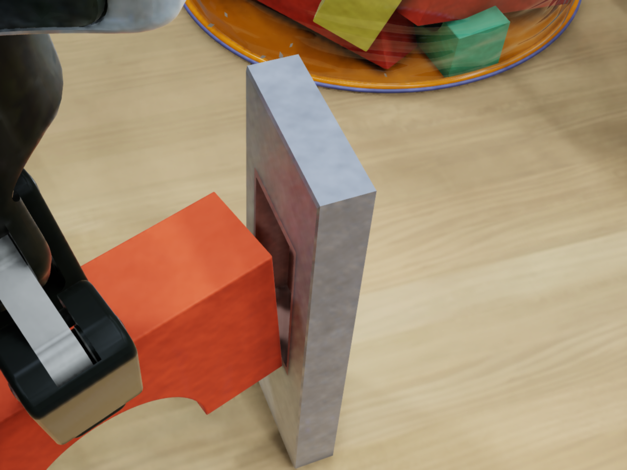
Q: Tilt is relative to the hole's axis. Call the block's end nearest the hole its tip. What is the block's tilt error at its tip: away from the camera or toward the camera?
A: The tip is off by 5° away from the camera.

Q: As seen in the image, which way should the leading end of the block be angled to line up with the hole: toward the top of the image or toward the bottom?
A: bottom
